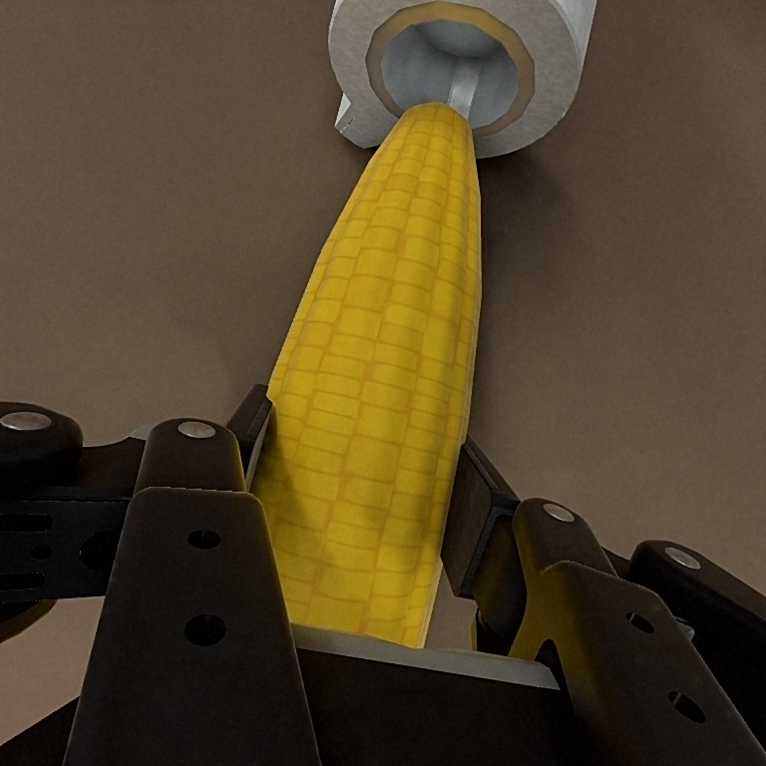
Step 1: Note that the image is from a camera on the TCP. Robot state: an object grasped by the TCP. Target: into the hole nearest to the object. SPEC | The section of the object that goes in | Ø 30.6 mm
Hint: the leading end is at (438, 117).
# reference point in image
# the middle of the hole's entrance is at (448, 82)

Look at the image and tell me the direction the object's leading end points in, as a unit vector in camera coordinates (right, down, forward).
[0.23, -0.97, 0.12]
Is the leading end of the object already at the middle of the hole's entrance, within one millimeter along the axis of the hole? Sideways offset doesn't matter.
Yes
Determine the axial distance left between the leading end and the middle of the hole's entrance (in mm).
0.3 mm
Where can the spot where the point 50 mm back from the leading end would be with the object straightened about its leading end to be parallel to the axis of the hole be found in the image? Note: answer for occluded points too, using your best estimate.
(394, 301)
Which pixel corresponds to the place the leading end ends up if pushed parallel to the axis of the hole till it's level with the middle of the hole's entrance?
(439, 116)
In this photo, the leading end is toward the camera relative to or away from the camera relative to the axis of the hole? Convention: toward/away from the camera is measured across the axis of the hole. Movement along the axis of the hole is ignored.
Away
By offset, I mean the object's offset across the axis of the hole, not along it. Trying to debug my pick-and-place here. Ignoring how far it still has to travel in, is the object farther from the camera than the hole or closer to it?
Farther
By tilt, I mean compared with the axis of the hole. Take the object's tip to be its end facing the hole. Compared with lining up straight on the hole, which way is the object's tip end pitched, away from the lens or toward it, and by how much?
Away from the lens, 2°
